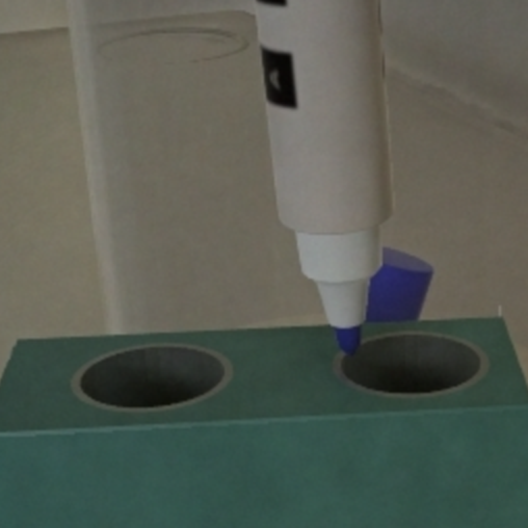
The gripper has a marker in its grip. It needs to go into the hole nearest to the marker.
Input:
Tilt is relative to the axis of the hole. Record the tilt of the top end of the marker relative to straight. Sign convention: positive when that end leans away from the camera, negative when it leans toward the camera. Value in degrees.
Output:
-2°
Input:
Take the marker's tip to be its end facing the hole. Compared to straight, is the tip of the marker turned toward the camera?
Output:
No
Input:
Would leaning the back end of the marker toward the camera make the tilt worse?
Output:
Yes
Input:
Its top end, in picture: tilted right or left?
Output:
left
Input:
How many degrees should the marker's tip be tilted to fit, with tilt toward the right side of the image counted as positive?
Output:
-3°
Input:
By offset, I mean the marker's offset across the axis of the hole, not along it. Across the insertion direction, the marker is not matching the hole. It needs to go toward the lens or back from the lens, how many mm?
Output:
Toward the lens, 3.0 mm.
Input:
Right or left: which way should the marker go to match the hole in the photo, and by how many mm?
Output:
Right, 9.4 mm
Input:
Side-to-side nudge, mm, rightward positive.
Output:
9.4 mm
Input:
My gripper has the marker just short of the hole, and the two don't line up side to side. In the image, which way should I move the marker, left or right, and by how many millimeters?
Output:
Right, 9.4 mm
